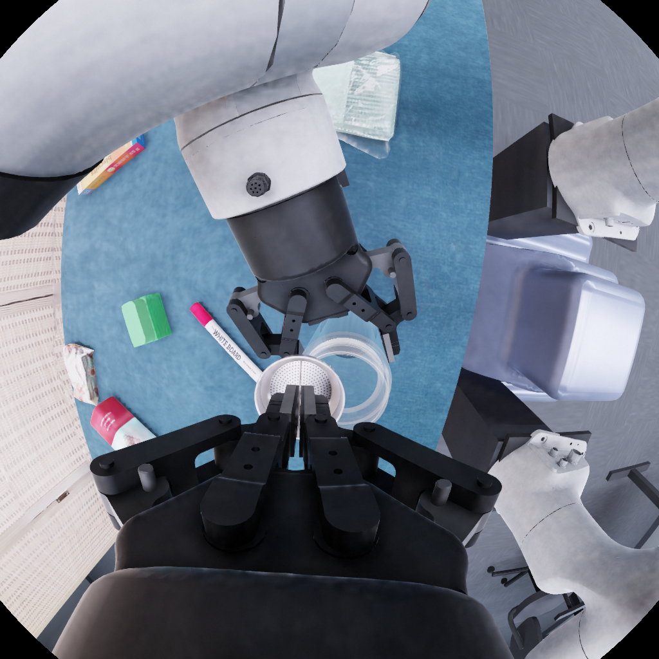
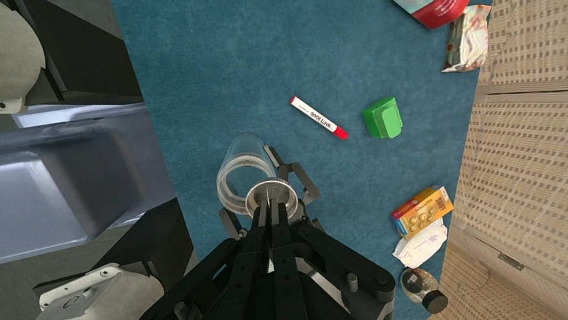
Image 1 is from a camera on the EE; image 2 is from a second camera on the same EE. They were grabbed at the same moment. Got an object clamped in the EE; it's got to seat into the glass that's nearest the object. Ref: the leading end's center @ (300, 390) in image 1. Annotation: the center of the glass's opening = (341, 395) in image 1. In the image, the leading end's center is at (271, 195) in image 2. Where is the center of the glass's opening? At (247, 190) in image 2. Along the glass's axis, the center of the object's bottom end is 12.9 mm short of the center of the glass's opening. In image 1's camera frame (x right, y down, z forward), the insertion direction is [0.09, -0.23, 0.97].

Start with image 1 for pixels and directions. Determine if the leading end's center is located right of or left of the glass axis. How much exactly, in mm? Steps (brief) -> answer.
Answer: Leading end at (300, 390), glass at (341, 395)
Gap along the axis ≈ 12.9 mm
Pushed straight in, it lands at (304, 382)
Its miss has a component of 39.1 px left
Scale that way ≈ 1.56 px/mm
Offset = 39.1 / 1.56 = 25.1 mm
So: left, 25.1 mm

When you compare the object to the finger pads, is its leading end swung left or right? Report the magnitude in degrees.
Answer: right, 1 degree

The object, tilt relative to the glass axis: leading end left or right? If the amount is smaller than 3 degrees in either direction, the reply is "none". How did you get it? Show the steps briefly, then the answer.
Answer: Leading end at (300, 390)
30 mm back along its center line: (298, 411)
If it were straight, that would be at (289, 415)
The difference has a component of 7.2 px right
At about 1.97 px/mm, that's 7.2 / 1.97 = 3.7 mm
Its tail end leans asin(3.7 / 30) = 7° that way, so its leading end points left
So: left

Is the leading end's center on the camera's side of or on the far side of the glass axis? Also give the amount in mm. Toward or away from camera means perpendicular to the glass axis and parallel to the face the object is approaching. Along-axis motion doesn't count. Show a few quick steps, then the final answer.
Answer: Image 1: leading end at (300, 390), glass at (341, 395)
Image 2: leading end at (271, 195), glass at (247, 190)
Let g be the gap along the axis, d the offset away from image 1's camera, and s the offset to the right in image 1
s ≈ -25.1 mm
In image 1 it looks 0.6 mm out along the axis: 0.44 g + 0.89 d + 0.13 s = 0.6
In image 2 it looks 5.9 mm out along the axis: 0.43 g - 0.9 d + 0.06 s = 5.9
Solving: g = 12.9 mm, d = -2.1 mm
So: camera's side, 2.1 mm

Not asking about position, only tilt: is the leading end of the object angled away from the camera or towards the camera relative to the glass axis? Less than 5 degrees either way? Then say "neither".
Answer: away

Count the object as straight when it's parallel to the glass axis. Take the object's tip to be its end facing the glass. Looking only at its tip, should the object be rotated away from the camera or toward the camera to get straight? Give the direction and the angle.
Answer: Toward the camera, 6°
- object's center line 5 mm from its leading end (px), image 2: (271, 198)
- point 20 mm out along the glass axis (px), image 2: (247, 199)
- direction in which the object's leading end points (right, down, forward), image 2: [-0.07, -0.38, 0.92]
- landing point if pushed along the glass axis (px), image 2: (270, 190)
